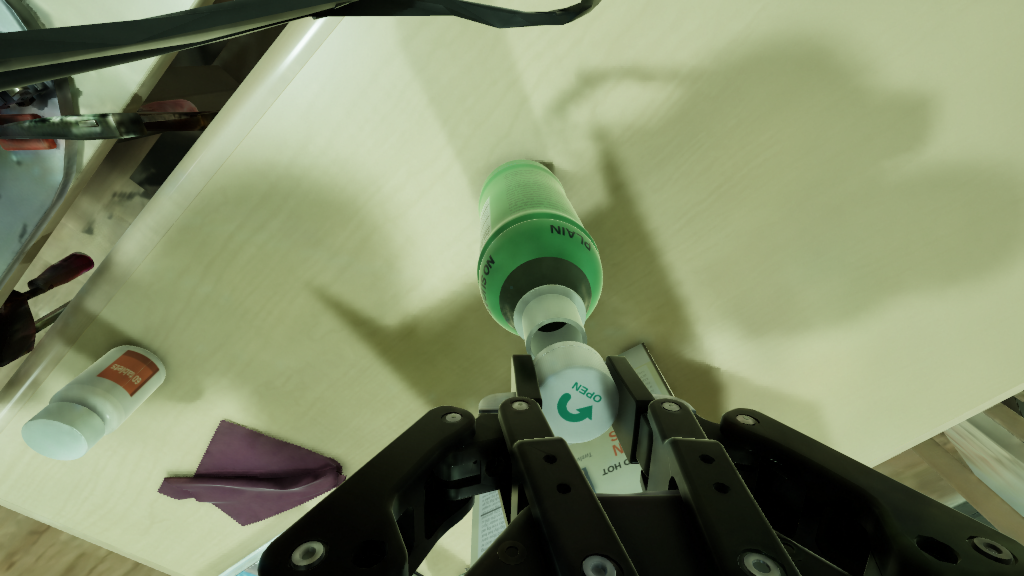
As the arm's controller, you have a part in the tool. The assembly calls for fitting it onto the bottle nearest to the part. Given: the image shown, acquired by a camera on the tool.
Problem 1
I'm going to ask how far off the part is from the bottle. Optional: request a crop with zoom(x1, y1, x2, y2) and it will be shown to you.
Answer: zoom(460, 280, 640, 460)
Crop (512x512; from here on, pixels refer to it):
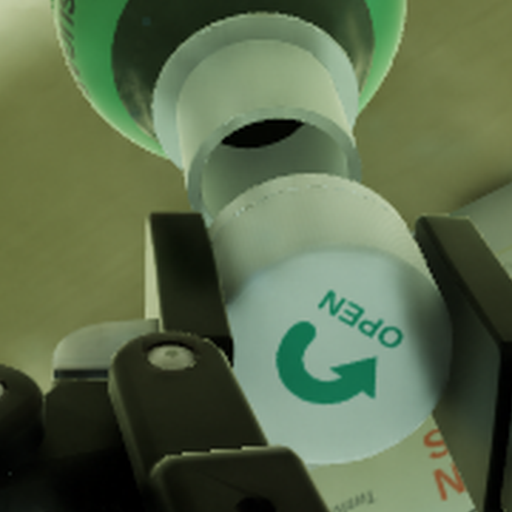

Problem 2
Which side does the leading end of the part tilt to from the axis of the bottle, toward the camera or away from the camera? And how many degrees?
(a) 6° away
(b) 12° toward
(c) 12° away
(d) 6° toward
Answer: c

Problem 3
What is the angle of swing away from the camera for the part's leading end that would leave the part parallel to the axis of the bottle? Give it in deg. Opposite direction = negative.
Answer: -12
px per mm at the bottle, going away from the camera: 5.7
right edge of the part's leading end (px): (415,250)
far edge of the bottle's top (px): (292,250)
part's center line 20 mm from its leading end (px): (332,356)
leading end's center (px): (304,279)
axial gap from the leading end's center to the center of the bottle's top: 14 mm
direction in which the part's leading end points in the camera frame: [-0.04, -0.26, 0.96]

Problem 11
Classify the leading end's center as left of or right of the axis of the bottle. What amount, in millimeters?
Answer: right, 1 mm

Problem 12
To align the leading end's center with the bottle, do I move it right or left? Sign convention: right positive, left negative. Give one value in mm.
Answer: -1

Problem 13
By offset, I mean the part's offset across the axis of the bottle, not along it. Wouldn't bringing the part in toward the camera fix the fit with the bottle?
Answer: Yes

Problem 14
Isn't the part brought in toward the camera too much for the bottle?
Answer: No
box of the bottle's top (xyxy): [187, 106, 362, 252]
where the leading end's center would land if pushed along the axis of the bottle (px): (288,215)
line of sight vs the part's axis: 28°
